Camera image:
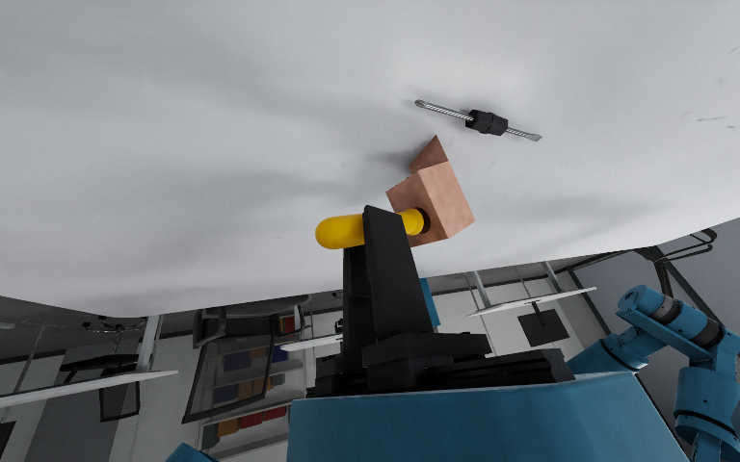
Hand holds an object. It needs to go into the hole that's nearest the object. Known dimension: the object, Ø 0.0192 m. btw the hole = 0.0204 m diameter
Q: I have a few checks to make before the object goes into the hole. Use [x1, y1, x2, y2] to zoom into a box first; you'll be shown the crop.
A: [330, 190, 450, 310]
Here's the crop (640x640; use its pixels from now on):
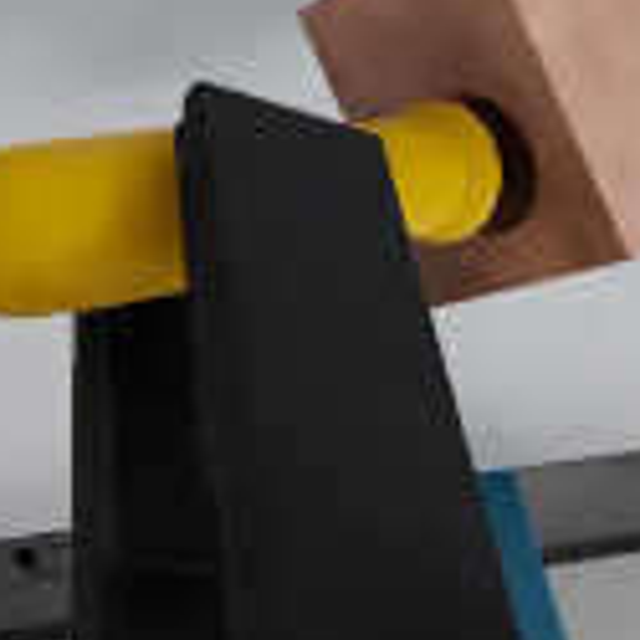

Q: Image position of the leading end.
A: (446, 170)

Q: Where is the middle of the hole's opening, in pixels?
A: (475, 164)

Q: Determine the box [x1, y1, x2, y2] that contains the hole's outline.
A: [418, 92, 538, 234]

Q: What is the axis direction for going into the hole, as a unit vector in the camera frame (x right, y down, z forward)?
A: [0.76, -0.35, 0.55]

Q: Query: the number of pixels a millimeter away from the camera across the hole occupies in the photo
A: 5.4

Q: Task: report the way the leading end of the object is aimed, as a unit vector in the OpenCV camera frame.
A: [0.76, -0.12, 0.64]

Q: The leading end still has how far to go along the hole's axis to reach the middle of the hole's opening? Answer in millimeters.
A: 3.3 mm

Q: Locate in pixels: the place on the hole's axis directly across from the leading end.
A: (459, 172)

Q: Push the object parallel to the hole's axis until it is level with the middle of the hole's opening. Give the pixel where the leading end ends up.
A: (461, 162)

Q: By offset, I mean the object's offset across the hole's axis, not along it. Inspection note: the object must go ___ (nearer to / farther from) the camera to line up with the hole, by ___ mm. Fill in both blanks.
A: Nearer to, 2.1 mm

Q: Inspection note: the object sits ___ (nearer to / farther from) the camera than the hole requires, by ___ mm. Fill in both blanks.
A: Farther from, 2.1 mm

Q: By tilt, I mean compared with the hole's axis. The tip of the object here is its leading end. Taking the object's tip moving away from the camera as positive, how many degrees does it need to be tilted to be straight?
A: -8°

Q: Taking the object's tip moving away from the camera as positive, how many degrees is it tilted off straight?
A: 8°

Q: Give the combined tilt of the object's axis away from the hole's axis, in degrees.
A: 14°
